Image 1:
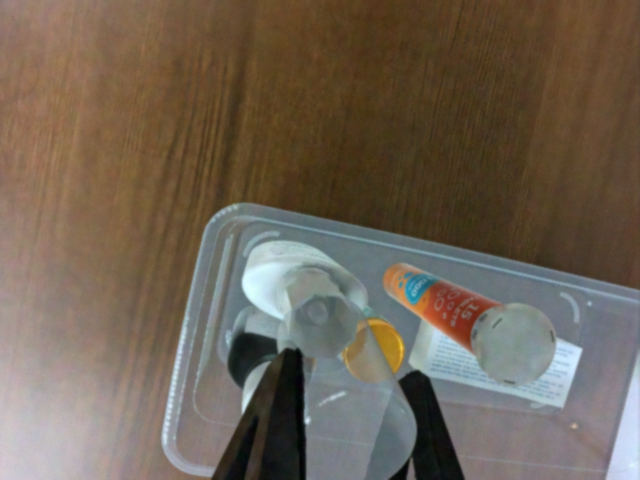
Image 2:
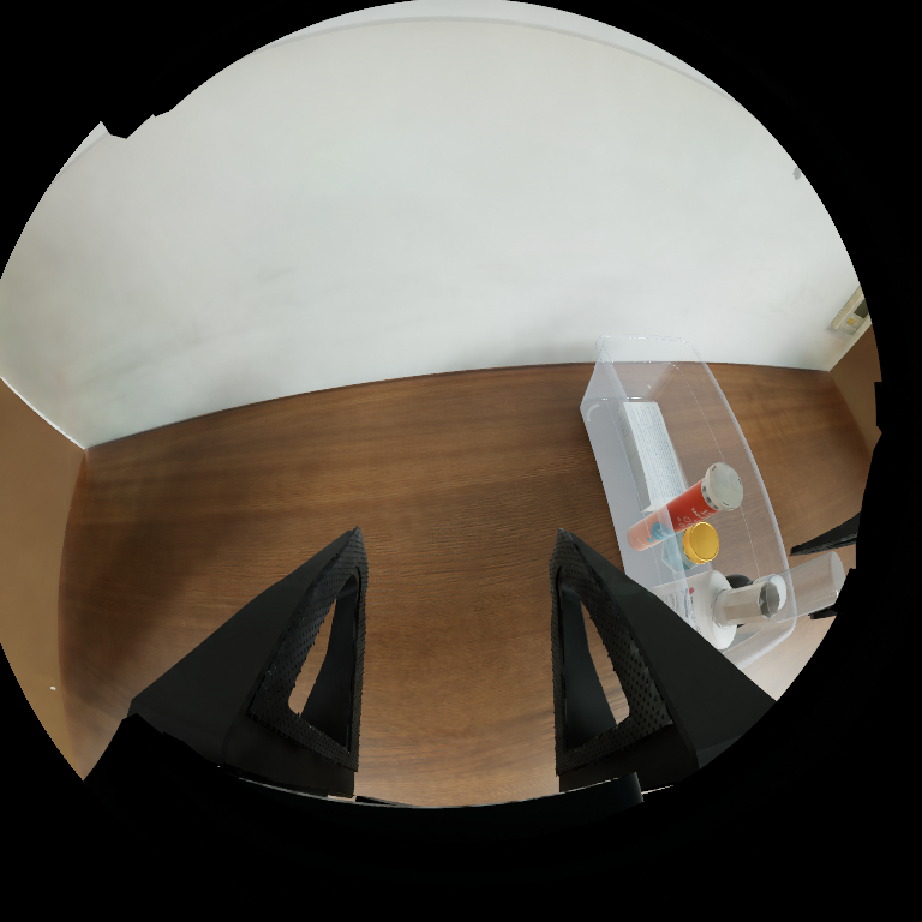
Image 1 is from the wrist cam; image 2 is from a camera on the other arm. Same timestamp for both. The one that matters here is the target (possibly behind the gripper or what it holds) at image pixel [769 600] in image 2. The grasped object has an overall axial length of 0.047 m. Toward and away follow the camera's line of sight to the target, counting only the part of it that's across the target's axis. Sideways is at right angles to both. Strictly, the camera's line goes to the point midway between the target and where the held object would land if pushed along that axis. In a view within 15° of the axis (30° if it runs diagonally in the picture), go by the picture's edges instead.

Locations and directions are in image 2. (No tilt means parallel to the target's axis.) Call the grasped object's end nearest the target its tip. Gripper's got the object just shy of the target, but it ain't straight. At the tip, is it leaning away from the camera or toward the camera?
Toward
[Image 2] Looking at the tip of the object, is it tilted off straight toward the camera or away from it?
Toward
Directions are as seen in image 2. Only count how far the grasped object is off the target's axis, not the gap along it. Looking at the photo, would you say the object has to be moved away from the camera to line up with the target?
No
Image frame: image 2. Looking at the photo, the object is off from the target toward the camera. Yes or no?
No
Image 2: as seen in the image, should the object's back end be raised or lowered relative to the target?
it should be lowered.
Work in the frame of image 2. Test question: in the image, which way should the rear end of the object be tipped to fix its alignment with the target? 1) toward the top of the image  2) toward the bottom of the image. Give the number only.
2
